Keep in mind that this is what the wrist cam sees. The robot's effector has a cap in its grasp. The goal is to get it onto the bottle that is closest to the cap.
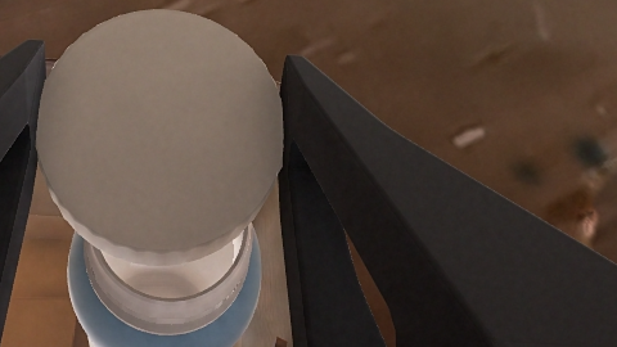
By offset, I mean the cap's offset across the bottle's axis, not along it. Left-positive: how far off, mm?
3.4 mm
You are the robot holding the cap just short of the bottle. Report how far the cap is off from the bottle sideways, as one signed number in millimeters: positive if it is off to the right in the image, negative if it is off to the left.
-3.4 mm
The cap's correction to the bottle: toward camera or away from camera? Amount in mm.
Toward camera, 2.1 mm.
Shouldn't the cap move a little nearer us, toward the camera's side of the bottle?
Yes
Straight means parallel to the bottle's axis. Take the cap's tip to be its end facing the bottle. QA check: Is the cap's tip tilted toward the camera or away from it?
The tip is tilted 6° away from the camera.
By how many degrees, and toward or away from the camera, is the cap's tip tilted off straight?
6 degrees, away from the camera.
